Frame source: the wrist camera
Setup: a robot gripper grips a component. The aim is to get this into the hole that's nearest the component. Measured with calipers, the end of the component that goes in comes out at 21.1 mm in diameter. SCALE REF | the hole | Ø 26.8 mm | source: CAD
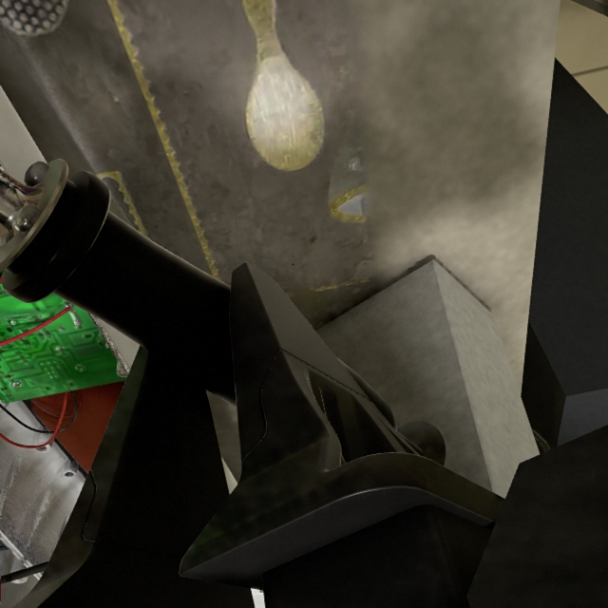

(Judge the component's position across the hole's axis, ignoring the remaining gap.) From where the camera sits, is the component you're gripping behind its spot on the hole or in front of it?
In front
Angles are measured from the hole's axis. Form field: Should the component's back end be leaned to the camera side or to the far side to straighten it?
The back end should be leaned 2.8° to the far side.
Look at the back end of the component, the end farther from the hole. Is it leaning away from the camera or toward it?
Toward it
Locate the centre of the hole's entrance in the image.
(411, 458)
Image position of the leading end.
(413, 458)
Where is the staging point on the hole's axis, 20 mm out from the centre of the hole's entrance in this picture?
(376, 437)
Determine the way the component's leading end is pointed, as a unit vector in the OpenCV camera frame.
[0.64, 0.48, 0.60]
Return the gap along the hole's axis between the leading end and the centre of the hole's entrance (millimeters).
18
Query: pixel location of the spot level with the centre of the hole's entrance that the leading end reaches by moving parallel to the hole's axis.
(445, 476)
